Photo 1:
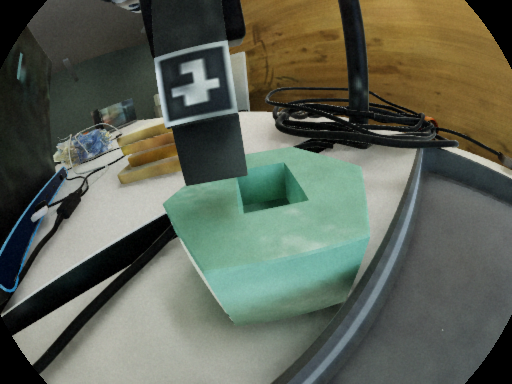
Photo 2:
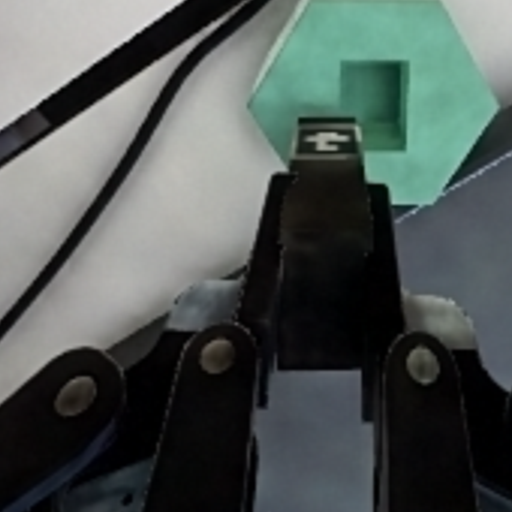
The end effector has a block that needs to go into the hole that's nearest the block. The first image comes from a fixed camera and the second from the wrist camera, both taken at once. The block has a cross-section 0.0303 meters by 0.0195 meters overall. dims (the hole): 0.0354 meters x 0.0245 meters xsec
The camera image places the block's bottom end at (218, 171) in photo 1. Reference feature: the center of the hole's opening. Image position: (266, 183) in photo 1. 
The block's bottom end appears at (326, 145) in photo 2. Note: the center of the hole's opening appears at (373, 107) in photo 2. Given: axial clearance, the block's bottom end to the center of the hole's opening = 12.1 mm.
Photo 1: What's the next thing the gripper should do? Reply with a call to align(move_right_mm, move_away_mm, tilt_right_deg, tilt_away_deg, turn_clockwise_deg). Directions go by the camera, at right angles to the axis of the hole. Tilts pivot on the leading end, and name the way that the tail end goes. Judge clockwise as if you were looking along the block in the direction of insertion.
align(16.6, 7.1, -1, -6, -1)

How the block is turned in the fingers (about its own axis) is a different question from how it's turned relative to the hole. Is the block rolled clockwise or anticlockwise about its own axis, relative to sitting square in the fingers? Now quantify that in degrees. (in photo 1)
3 degrees anticlockwise
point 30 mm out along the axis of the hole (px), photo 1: (255, 109)
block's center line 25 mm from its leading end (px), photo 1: (205, 99)
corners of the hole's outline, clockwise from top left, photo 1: (235, 171), (284, 162), (309, 200), (238, 214)
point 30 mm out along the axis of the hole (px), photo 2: (380, 157)
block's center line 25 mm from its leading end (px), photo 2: (326, 186)
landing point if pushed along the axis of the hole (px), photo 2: (327, 126)
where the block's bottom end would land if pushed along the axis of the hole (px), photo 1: (226, 200)

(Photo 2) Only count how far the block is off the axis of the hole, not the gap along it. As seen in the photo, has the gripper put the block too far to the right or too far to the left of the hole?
It has put it too far to the left.

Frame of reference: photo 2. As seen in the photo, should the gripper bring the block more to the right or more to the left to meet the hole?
It should bring it more to the right.
